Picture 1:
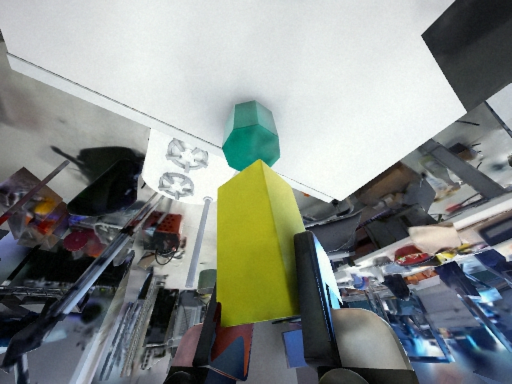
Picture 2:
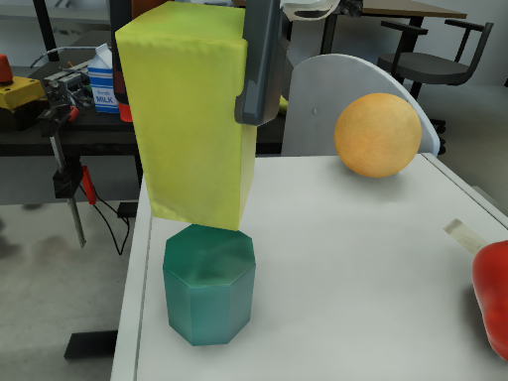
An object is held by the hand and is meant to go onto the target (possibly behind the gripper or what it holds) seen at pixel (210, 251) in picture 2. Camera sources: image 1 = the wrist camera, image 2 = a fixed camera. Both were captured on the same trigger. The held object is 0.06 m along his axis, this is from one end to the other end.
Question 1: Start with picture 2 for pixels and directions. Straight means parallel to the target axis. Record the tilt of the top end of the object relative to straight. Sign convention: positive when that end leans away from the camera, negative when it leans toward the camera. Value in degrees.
-6.8°

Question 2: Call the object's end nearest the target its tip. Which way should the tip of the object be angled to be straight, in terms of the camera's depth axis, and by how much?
Toward the camera, 6.8°

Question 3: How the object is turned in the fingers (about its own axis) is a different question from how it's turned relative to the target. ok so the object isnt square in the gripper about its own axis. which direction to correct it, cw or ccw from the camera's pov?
cw

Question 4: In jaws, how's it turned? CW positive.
-6.4°

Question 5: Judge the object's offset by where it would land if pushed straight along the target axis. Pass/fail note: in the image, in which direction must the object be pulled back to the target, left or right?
Right

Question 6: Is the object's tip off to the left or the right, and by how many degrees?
The right, 1.9°

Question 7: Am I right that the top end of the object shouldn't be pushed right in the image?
No
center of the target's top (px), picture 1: (252, 153)
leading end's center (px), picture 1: (255, 186)
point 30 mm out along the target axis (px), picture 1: (254, 184)
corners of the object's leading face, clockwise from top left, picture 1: (216, 187), (259, 157), (291, 185), (251, 207)
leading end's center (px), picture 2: (206, 195)
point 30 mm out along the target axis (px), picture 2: (210, 192)
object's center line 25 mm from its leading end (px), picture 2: (203, 137)
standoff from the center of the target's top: 29.6 mm
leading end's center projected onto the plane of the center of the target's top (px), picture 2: (207, 253)
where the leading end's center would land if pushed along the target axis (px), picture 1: (252, 155)

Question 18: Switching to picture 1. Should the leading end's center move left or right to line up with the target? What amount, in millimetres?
0.4 mm left
